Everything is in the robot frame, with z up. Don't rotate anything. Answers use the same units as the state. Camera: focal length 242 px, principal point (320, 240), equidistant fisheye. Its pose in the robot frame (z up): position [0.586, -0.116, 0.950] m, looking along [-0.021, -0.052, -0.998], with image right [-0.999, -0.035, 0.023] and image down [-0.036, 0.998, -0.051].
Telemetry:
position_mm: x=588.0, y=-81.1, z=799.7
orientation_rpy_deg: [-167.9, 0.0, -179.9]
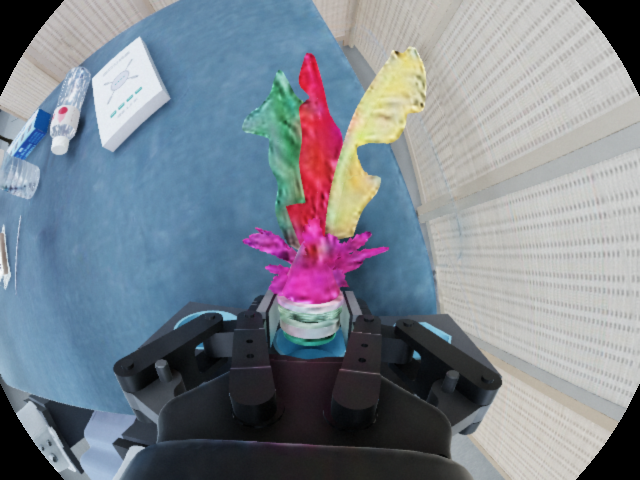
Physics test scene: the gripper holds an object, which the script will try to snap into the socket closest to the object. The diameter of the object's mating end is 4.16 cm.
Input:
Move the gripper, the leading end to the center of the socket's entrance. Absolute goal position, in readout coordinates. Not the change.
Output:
x=585.9, y=-76.9, z=802.2
